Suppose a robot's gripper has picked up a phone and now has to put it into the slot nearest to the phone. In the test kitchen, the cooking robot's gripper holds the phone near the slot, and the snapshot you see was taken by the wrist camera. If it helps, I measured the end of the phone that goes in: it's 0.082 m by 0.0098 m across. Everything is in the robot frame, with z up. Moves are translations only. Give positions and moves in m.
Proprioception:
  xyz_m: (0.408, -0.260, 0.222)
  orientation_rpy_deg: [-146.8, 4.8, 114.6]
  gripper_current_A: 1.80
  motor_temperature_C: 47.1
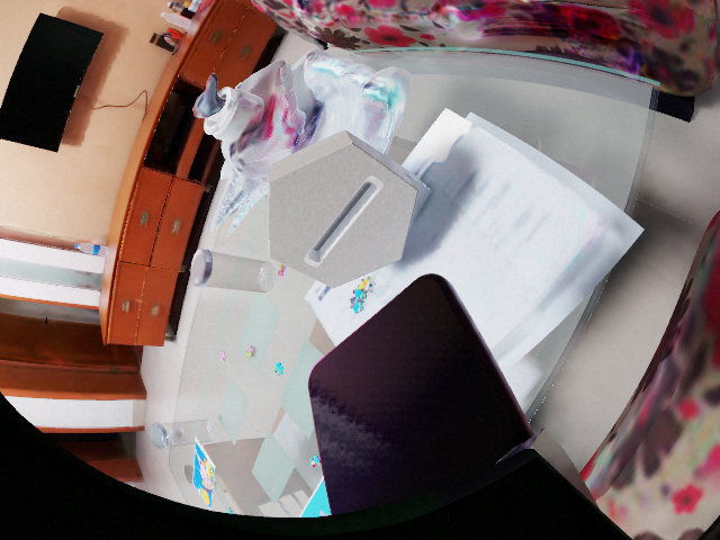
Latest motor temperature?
47.1 C

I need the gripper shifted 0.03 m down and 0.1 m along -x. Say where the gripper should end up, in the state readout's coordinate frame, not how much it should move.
(0.308, -0.260, 0.192)
